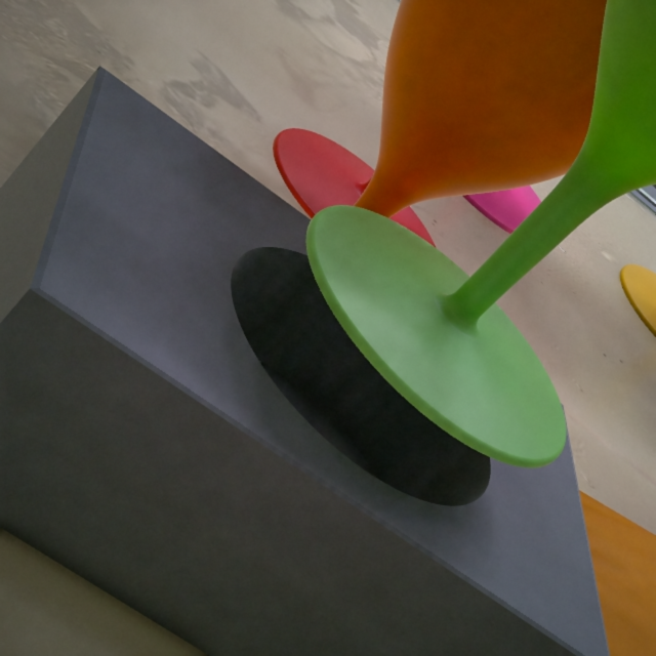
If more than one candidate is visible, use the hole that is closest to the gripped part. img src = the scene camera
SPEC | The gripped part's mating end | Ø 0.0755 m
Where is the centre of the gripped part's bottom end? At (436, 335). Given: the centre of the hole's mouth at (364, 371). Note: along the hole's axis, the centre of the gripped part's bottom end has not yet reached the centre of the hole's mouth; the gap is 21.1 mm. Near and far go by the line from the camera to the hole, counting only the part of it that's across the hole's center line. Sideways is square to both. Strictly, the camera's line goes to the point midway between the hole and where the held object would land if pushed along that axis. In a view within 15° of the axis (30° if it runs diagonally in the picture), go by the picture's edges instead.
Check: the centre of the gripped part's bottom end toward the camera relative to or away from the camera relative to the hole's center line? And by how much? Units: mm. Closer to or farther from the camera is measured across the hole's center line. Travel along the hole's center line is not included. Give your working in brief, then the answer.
Lower end at (436, 335), hole at (364, 371)
Gap along the axis ≈ 21.1 mm
Pushed straight in, it lands at (374, 396)
Its miss has a component of 10.6 px toward the camera
Scale that way ≈ 1.8 px/mm
Offset = 10.6 / 1.8 = 5.9 mm
Final answer: Toward, 5.9 mm
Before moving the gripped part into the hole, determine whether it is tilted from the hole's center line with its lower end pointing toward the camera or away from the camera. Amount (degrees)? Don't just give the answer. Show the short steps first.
If it were straight, the gripped part would be seen about 68° from end-on
It's seen about 68° from end-on
Its top leans 68 - 68 = 0°
Final answer: 0°
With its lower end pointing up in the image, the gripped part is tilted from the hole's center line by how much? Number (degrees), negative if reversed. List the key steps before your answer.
Lower end at (436, 335)
50 mm back along its center line: (593, 179)
If it were straight, that would be at (593, 179)
The difference has a component of 0.7 px down in the image
At about 4.77 px/mm, that's 0.7 / 4.77 = 0.1 mm
Its top leans asin(0.1 / 50) = 0° that way
Final answer: 0
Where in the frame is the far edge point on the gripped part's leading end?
(476, 293)
